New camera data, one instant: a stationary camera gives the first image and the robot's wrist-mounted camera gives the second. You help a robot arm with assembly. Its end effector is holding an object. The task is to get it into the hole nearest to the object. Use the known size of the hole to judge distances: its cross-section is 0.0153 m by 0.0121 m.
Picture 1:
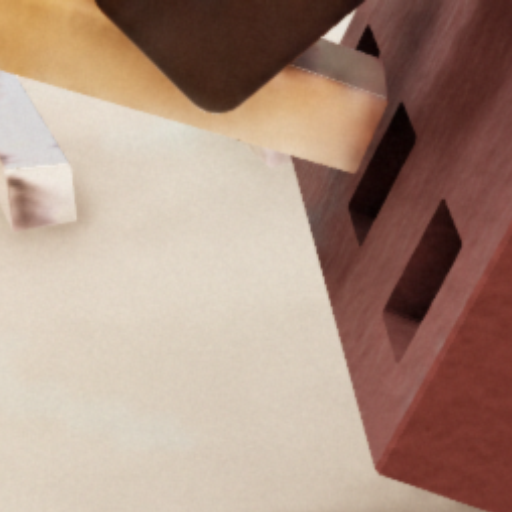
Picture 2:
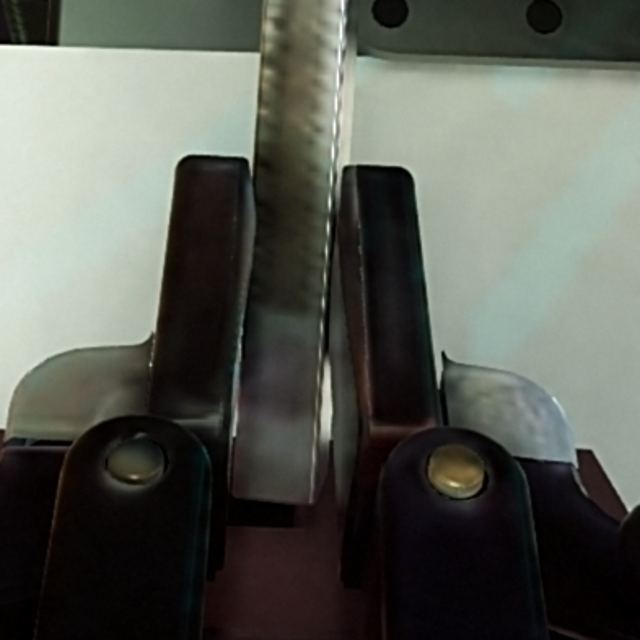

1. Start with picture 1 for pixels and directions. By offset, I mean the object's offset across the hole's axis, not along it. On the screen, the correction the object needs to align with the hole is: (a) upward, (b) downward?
(b) downward
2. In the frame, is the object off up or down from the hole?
up
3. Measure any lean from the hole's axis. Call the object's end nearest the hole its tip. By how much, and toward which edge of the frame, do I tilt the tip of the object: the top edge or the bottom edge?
5° toward the bottom edge
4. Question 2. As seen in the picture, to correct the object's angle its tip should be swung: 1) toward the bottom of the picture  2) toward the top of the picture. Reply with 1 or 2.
1
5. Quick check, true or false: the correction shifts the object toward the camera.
True
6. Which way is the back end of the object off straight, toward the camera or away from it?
Away from the camera, by 2°.
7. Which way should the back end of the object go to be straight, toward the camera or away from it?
Toward the camera, by 2°.
